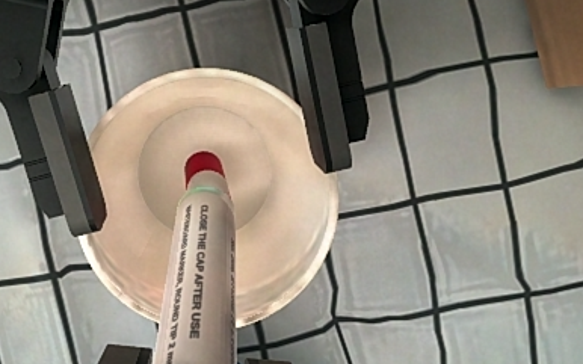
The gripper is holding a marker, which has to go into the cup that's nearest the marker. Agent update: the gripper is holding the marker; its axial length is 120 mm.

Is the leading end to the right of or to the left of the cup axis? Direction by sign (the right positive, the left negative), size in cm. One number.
0.04
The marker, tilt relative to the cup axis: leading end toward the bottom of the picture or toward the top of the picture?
Up
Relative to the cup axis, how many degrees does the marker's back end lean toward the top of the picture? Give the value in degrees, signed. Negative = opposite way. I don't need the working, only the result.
-20.4
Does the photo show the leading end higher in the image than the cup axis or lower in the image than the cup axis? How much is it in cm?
Higher, 0.47 cm
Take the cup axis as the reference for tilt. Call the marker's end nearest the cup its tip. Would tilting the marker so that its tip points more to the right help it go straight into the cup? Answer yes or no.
no
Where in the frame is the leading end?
(207, 187)
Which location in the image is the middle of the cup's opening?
(206, 203)
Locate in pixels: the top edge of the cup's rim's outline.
(206, 77)
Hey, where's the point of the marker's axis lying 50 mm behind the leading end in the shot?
(199, 296)
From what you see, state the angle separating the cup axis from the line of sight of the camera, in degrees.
8.0 deg
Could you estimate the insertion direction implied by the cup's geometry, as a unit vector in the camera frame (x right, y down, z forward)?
[-0.02, -0.09, 1.00]
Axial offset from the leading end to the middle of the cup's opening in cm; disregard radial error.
Hard to tell when looking along the axis: about 0.00 to 1.40 cm. A look from the side would settle it.
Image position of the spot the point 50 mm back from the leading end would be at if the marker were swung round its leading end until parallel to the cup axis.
(209, 216)
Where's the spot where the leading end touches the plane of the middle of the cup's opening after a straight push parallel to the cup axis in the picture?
(207, 186)
